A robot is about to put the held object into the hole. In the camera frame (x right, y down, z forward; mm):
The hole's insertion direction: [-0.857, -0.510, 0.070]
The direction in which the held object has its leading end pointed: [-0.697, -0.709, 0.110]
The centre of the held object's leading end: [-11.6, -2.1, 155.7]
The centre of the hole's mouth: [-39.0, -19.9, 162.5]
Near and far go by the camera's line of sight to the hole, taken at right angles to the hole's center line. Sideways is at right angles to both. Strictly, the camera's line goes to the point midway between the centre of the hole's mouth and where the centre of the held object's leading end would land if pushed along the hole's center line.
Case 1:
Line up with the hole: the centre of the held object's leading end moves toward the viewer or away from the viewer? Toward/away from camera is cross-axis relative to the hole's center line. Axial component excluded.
away
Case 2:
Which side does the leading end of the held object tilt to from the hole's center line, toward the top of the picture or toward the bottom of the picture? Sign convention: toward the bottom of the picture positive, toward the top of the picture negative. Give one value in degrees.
-15
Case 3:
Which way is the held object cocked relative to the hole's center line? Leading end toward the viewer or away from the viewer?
away
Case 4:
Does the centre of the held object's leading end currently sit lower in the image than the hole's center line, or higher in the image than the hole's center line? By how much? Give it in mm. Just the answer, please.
1.4 mm lower
